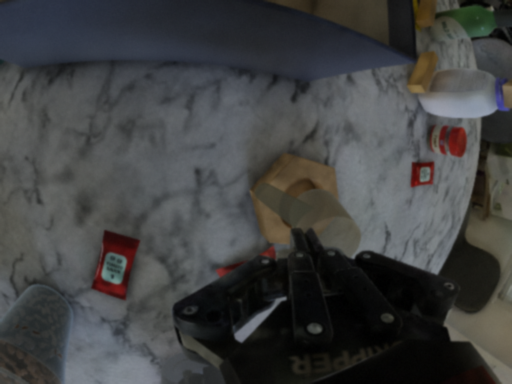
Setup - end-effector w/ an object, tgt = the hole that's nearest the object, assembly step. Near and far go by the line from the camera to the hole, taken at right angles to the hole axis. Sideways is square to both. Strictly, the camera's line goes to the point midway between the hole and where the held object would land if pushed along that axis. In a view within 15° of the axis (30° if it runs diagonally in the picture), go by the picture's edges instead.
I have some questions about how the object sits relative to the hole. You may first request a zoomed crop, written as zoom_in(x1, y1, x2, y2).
zoom_in(240, 140, 400, 300)
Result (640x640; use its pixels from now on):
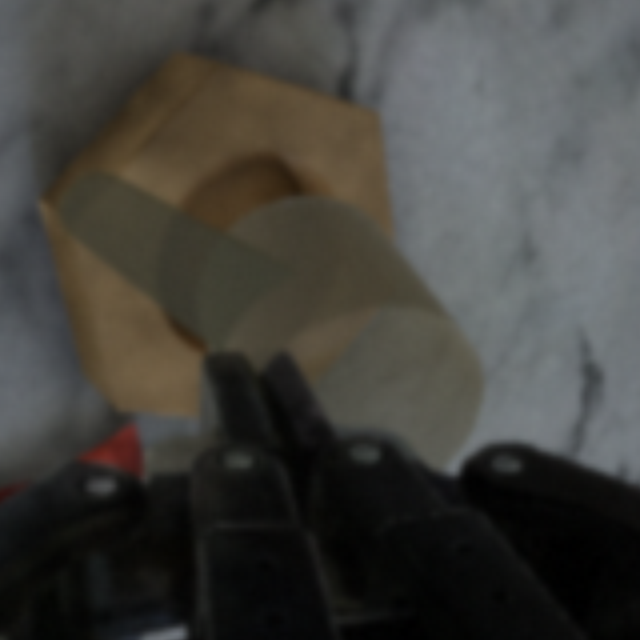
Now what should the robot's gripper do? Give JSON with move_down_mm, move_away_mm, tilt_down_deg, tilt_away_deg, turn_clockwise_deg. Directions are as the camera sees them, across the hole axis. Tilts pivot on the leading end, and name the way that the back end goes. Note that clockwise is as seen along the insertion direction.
{"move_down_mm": -0.4, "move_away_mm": 0.3, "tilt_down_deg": -17, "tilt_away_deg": 10, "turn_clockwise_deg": 0}
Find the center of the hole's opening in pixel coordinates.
(254, 258)
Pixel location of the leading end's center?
(296, 285)
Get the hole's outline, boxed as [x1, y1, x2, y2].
[156, 151, 342, 359]
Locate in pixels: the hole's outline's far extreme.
(325, 300)
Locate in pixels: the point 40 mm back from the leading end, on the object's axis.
(351, 394)
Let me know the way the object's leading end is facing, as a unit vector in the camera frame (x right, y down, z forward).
[-0.05, -0.42, 0.90]
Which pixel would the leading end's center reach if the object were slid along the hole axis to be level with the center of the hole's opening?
(253, 259)
